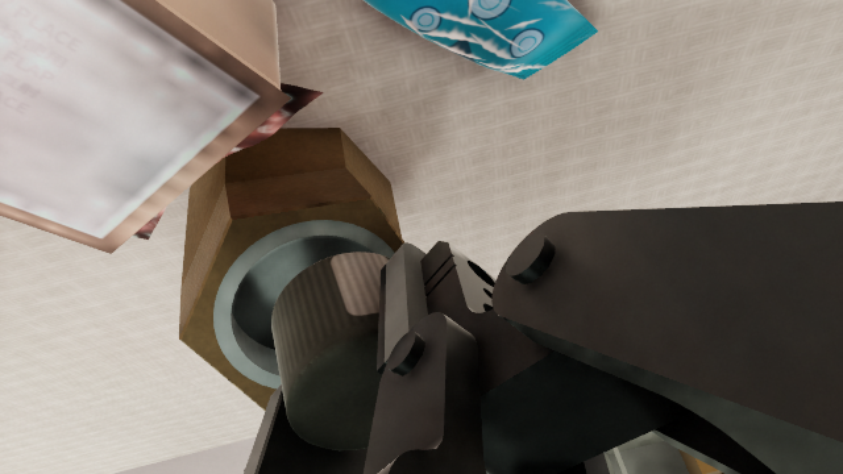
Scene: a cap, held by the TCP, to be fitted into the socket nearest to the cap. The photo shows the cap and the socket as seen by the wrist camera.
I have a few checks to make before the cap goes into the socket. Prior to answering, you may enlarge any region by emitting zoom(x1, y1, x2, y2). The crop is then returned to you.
zoom(90, 84, 480, 474)
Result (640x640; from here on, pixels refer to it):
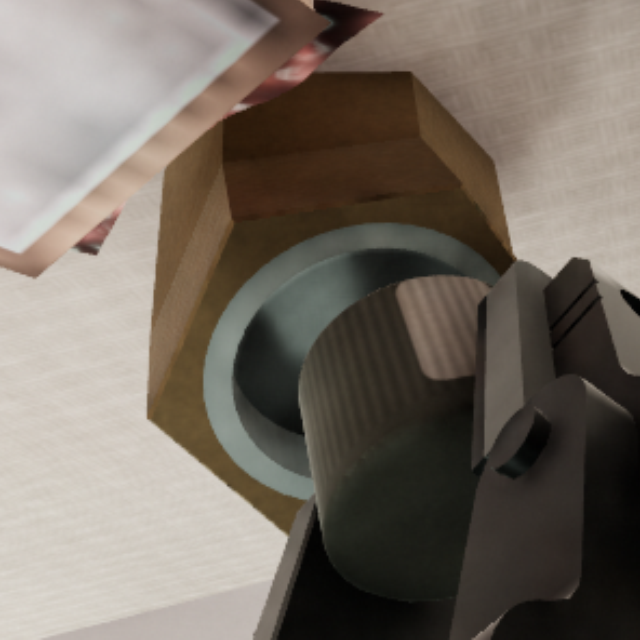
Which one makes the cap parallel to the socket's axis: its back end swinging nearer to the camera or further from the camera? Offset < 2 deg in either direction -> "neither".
Nearer
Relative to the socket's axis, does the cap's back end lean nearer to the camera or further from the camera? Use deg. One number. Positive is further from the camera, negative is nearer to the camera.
10
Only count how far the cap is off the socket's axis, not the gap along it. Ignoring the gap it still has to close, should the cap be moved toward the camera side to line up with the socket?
No
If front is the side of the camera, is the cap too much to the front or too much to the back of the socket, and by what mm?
Too much to the front, 1.5 mm.
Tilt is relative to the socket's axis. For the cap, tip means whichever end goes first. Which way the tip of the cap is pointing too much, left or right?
It points too much to the right.
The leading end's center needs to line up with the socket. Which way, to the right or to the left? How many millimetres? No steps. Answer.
Left, 5.7 mm
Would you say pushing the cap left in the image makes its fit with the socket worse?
No
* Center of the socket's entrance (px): [373, 371]
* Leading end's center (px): [422, 372]
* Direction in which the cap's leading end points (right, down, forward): [-0.33, -0.55, 0.77]
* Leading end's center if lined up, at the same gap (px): [384, 400]
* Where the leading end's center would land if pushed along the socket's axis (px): [409, 345]
